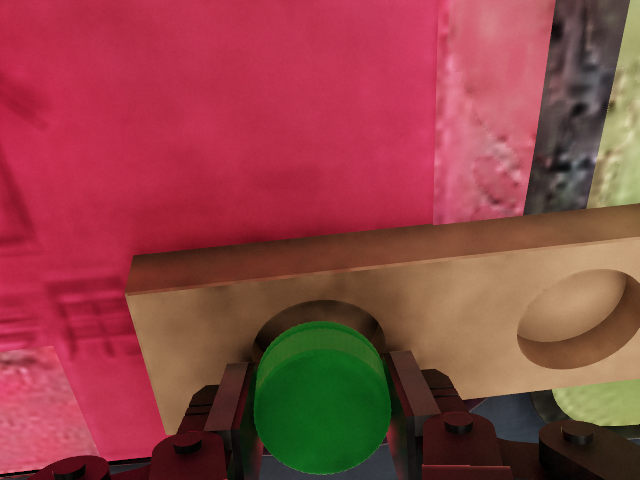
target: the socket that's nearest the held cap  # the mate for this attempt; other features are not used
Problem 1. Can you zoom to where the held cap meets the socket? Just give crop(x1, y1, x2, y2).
crop(160, 230, 410, 480)
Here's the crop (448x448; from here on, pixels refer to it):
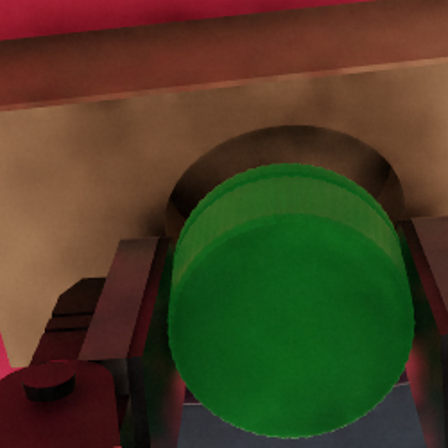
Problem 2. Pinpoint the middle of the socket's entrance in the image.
[285, 219]
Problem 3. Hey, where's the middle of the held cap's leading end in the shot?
[288, 268]
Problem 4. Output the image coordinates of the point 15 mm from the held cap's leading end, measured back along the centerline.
[291, 324]
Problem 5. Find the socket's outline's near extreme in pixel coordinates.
[272, 126]
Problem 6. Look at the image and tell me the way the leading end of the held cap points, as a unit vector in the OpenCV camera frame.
[-0.02, -0.25, 0.97]
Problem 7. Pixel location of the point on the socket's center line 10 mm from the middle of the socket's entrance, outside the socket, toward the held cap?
[293, 273]
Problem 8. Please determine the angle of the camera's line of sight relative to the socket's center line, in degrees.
44 degrees
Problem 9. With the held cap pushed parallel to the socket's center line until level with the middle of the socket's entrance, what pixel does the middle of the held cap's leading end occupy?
[284, 239]
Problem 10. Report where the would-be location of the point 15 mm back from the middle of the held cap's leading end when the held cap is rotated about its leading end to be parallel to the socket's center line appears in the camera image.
[300, 357]
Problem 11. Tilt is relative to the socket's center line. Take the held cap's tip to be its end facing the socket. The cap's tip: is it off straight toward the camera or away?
Away, by 20°.
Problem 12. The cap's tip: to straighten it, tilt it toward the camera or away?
Toward, by 20°.
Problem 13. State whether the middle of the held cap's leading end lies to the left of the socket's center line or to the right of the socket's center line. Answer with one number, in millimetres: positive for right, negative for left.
-0.6
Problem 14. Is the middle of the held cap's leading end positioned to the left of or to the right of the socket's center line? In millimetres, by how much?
left, 0.6 mm
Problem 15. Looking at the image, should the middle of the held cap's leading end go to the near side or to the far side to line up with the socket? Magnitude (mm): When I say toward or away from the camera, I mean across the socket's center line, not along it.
near side, 3.7 mm
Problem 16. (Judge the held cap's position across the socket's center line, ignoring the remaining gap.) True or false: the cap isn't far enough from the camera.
False
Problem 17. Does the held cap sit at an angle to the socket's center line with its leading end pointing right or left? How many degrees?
right, 2 degrees
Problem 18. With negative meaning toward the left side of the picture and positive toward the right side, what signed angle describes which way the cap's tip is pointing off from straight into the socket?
+2°
